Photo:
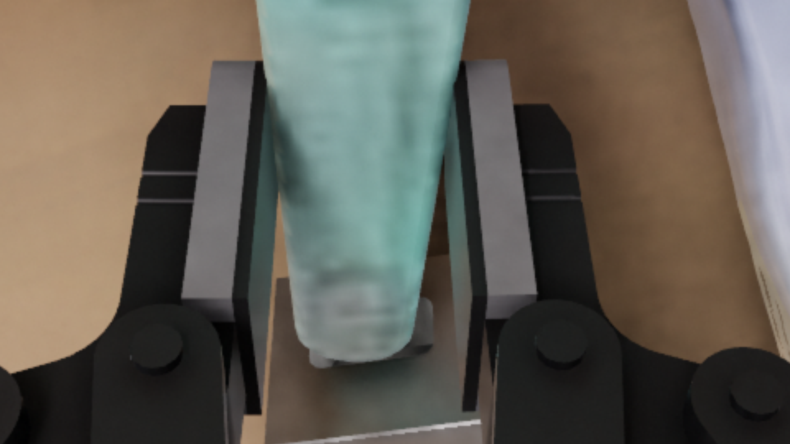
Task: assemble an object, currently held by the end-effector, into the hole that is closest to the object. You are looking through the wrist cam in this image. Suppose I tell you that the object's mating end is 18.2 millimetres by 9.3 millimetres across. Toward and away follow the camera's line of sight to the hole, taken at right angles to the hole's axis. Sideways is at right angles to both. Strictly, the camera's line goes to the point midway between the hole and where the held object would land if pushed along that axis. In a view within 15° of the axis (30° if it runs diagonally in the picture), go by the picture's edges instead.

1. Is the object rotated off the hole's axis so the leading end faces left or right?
Left

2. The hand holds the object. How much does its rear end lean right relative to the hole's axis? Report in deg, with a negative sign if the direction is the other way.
12

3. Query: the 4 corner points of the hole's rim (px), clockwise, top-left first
(311, 311), (432, 295), (434, 353), (308, 369)

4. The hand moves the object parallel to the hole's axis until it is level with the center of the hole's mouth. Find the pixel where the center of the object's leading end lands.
(360, 351)

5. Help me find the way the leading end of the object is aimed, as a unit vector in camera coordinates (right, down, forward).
[-0.06, 0.62, 0.78]

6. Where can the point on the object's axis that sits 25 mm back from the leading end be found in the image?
(357, 248)

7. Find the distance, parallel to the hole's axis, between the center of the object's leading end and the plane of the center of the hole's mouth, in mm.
3.4 mm

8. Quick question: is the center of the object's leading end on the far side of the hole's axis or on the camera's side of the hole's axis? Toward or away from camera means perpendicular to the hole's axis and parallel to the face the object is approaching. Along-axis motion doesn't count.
Camera's side

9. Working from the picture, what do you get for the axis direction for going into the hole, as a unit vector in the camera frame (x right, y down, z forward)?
[0.19, 0.66, 0.73]

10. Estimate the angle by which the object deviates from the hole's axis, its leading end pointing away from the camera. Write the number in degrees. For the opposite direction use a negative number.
9

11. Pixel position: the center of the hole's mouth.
(371, 331)

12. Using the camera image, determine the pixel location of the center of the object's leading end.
(355, 340)

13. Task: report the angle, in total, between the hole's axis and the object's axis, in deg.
15
